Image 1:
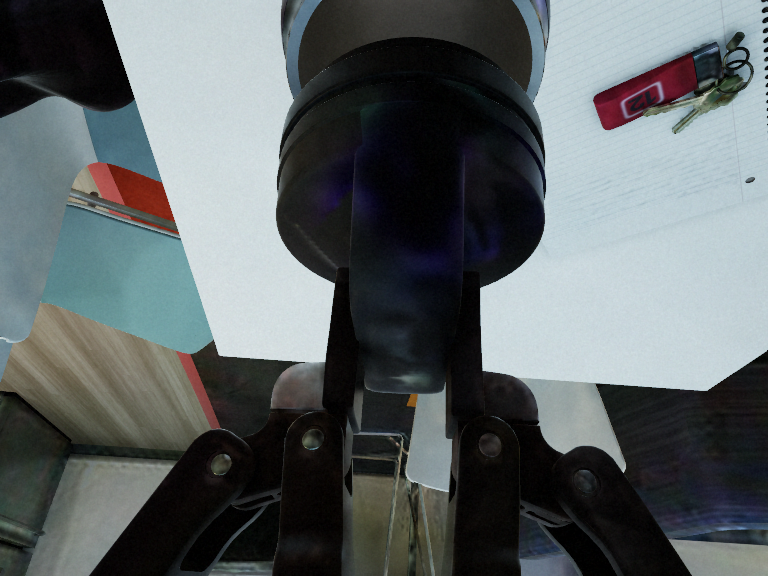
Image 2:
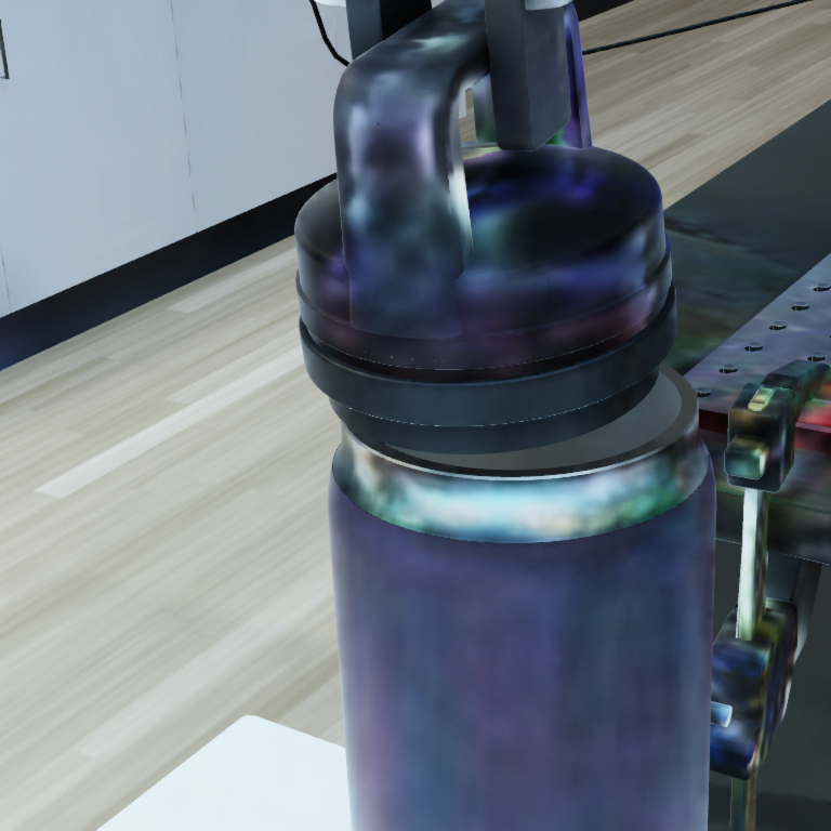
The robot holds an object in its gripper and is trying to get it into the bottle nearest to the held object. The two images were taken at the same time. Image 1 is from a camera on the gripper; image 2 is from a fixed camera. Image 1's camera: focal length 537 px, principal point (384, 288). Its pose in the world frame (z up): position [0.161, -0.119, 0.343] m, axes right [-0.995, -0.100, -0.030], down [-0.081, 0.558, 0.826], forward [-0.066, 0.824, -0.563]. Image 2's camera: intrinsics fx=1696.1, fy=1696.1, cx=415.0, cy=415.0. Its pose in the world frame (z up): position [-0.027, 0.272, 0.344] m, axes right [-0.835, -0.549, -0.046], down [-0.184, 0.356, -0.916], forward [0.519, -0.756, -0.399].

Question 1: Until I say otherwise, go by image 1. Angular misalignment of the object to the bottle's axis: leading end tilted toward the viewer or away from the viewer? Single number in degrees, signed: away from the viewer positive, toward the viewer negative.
-6

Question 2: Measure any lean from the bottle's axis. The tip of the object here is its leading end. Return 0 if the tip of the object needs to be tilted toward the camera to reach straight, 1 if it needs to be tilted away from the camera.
1

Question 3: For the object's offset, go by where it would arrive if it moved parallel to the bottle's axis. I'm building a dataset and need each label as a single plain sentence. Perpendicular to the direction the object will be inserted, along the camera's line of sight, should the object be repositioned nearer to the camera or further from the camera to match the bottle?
It should be repositioned nearer to the camera.

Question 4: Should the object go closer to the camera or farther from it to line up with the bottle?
Closer

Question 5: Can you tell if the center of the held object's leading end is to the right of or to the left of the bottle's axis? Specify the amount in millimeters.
left, 0.8 mm

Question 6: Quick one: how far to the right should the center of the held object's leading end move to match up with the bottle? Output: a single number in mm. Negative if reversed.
0.8

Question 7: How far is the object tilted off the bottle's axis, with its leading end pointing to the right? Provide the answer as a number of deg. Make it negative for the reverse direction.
1

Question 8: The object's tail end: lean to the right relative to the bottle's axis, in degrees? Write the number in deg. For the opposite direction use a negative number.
-1

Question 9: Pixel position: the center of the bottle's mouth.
(413, 79)

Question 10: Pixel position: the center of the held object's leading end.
(411, 136)

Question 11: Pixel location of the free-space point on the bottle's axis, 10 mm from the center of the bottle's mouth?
(414, 100)

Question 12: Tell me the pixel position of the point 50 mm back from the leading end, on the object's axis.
(407, 275)

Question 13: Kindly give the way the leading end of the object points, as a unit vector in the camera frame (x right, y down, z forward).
[0.05, -0.88, 0.48]

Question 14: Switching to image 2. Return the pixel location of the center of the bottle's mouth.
(518, 400)

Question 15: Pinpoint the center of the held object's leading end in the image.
(492, 371)

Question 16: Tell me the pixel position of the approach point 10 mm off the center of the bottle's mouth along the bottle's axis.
(517, 358)

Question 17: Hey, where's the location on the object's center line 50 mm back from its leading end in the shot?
(470, 143)

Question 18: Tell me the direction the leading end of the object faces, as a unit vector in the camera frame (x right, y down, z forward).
[0.11, 0.88, 0.47]

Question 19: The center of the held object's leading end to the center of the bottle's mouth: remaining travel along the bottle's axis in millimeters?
11.4 mm

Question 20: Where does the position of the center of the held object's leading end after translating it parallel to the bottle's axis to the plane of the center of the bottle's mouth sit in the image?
(493, 421)

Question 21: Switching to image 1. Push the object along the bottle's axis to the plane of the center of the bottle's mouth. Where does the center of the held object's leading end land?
(411, 112)

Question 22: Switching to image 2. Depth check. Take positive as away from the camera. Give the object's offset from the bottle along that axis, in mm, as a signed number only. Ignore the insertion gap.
-10.8

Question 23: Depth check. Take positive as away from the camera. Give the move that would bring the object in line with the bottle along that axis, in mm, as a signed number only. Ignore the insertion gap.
+10.8
